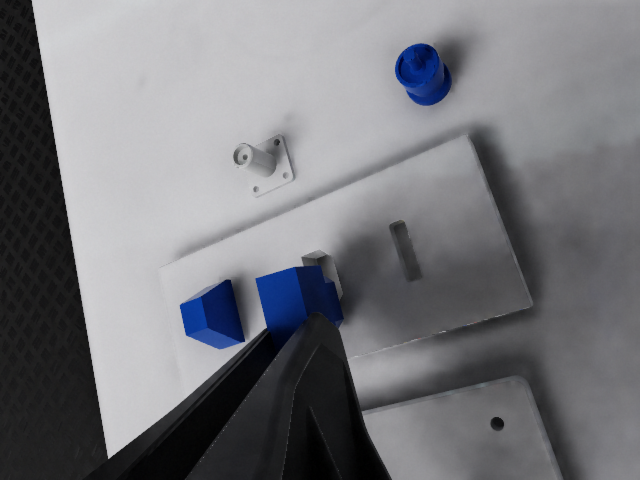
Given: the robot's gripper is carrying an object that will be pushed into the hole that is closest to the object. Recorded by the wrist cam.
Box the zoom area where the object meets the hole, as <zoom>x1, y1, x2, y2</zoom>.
<zoom>230, 200, 400, 370</zoom>
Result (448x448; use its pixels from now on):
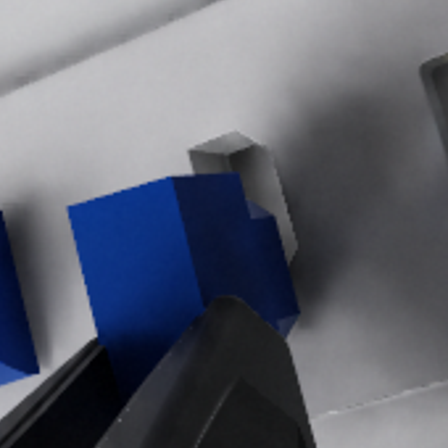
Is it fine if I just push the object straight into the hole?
No. Tilt the object's tail end 4° toward the top of the picture and 3° further from the camera, pivoting on its leading end. Move the object 7.0 mm toward the top of the picture and 2.3 mm further from the camera. Then push it straight in.
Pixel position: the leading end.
(253, 272)
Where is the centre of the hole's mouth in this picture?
(245, 211)
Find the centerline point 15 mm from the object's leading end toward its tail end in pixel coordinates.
(197, 286)
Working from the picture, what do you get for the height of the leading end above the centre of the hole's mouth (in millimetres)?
2.4
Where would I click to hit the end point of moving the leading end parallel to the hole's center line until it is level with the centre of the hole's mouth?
(262, 272)
